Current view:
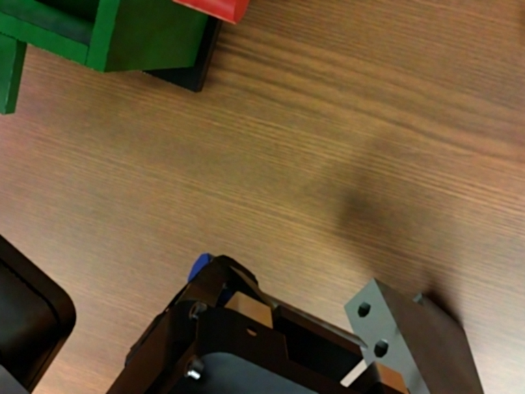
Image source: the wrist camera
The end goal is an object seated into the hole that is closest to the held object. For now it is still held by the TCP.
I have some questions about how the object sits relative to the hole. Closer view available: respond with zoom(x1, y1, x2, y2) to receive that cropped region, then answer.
zoom(330, 294, 430, 394)
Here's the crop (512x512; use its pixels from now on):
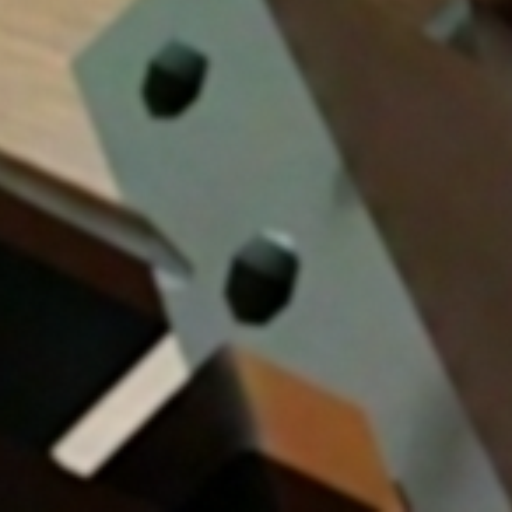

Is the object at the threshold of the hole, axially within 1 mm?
No
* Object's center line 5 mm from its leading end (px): (145, 257)
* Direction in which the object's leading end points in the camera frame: [0.81, 0.44, 0.38]
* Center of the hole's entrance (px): (261, 279)
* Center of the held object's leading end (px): (186, 276)

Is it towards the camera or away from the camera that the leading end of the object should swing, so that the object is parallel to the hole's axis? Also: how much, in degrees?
Away, 3°

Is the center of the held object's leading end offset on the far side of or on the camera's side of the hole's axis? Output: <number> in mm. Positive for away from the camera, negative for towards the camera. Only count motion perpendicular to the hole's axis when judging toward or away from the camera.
-4.3
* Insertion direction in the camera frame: [0.78, 0.47, 0.42]
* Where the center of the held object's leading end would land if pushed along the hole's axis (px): (277, 322)
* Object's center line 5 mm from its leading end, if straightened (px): (147, 256)
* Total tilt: 3°
